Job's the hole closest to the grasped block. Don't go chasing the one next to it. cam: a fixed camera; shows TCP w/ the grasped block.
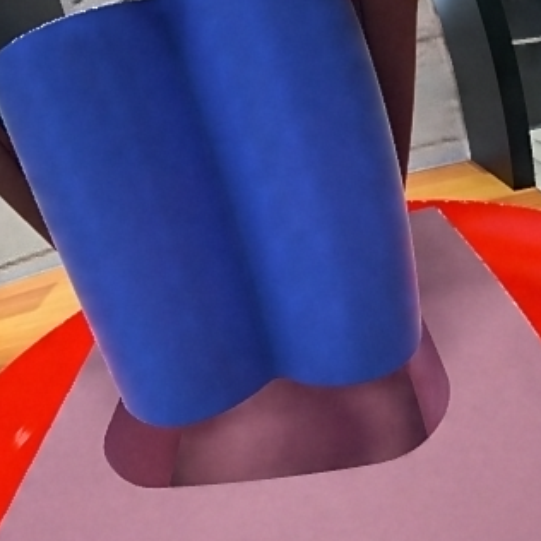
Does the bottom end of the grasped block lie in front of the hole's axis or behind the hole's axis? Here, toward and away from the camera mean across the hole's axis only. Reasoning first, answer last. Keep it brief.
Leading end at (263, 325), hole at (269, 351)
Gap along the axis ≈ 2.8 mm
Pushed straight in, it lands at (268, 341)
Its miss has a component of 9.2 px away from the viewer
Scale that way ≈ 4.37 px/mm
Offset = 9.2 / 4.37 = 2.1 mm
Answer: behind

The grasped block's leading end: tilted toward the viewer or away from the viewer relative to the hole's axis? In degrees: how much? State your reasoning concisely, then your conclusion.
If it were straight, the grasped block would be seen about 57° from end-on
It's seen about 63° from end-on
Its rear end leans 63 - 57 = 6° away from the viewer, so its leading end points toward the viewer
Answer: toward, 6°

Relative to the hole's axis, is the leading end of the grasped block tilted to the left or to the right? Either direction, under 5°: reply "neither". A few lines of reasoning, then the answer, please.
Leading end at (263, 325)
30 mm back along its center line: (191, 96)
If it were straight, that would be at (184, 99)
The difference has a component of 8.6 px to the right
At about 8.95 px/mm, that's 8.6 / 8.95 = 1.0 mm
Its rear end leans asin(1.0 / 30) = 2° that way, so its leading end points to the left
Answer: neither

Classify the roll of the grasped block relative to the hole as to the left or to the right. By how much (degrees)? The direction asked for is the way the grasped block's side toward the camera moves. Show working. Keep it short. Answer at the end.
Across its leading end, its midline runs from (137, 357) to (390, 290)
Matched to the hole, that would run from (140, 348) to (396, 298)
So it's rolled about 8° to the right
Answer: right, 8°

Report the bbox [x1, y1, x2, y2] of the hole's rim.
[81, 248, 473, 491]

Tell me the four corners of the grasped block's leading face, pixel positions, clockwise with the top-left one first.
(152, 305), (353, 249), (447, 359), (112, 441)

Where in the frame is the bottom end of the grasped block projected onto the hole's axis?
(264, 334)
